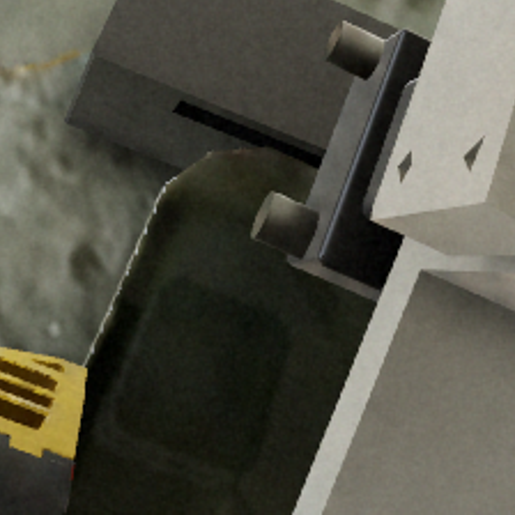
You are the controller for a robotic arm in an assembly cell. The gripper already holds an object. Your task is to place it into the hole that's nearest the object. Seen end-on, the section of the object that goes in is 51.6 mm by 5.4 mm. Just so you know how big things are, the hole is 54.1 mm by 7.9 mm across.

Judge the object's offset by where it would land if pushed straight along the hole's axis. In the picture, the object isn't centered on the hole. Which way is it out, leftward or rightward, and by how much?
Rightward, 5 mm
